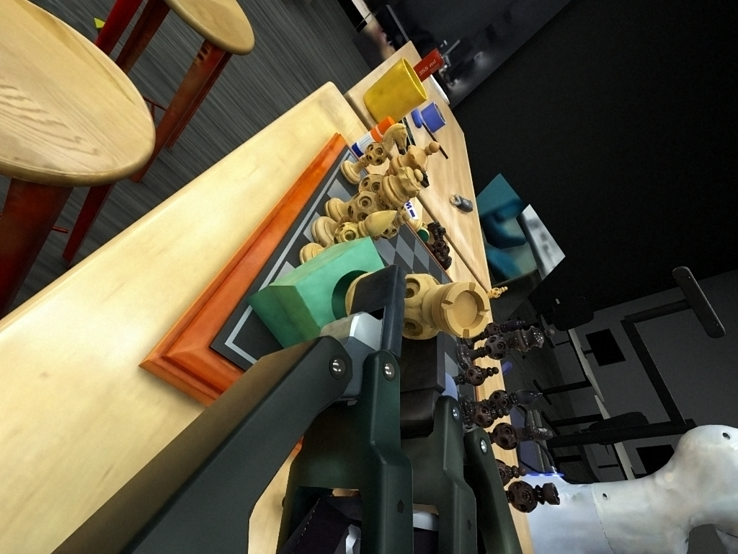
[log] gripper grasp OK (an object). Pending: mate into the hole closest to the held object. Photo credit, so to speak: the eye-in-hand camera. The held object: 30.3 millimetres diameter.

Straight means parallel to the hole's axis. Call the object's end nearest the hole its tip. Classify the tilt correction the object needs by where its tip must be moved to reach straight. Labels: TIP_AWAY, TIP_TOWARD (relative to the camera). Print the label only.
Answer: TIP_TOWARD
